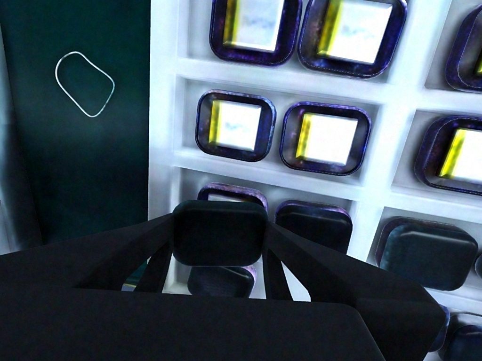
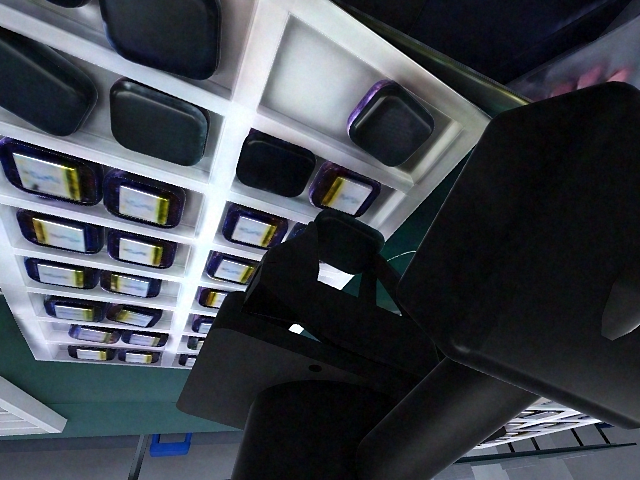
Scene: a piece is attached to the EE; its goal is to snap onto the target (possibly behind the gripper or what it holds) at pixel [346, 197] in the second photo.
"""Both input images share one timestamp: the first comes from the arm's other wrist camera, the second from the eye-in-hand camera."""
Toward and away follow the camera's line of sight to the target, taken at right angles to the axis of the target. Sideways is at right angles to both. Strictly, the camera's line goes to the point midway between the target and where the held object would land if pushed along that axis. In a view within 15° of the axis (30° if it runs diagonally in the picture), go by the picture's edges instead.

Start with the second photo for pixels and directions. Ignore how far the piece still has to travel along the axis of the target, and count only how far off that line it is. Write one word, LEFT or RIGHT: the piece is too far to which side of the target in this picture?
LEFT
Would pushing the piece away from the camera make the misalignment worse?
Yes
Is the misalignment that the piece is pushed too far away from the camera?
Yes
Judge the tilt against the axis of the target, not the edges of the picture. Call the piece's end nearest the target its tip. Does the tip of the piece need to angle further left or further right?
Further left
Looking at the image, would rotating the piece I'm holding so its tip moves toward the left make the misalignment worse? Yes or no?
No
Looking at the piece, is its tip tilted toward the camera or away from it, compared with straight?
away
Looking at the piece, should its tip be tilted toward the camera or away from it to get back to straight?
toward
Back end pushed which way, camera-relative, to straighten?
Away from the camera.
